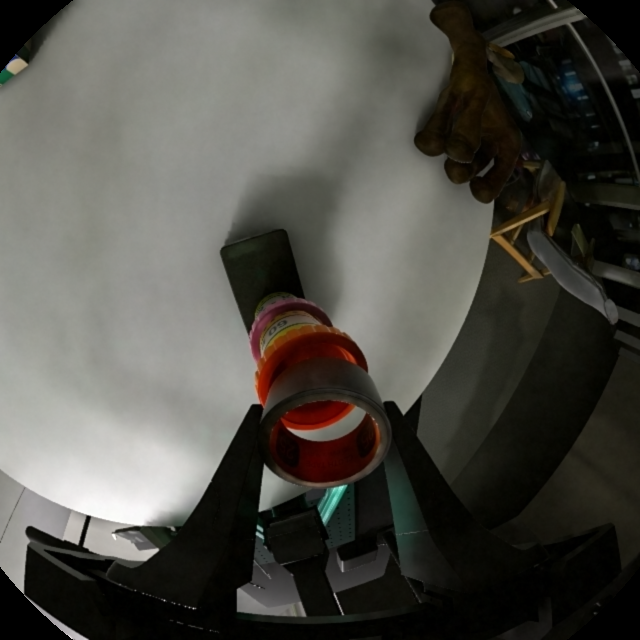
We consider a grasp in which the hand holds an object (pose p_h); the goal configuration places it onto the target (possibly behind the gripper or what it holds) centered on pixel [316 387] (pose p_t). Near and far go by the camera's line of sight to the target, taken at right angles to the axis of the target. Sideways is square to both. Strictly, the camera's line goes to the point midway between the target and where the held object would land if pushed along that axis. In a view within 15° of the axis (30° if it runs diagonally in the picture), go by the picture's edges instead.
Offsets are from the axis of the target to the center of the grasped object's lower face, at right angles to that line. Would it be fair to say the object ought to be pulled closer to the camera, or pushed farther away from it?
pulled
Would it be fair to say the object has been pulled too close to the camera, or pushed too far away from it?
pushed
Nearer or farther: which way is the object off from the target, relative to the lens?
Farther
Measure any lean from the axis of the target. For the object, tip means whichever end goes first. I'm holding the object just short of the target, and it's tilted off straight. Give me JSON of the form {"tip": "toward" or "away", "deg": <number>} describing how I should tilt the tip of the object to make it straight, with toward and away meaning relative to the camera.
{"tip": "toward", "deg": 10}
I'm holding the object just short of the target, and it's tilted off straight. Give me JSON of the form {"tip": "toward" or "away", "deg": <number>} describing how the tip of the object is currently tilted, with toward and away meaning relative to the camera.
{"tip": "away", "deg": 10}
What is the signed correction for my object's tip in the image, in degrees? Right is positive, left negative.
-12°
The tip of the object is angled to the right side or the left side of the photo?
It is angled to the right side.
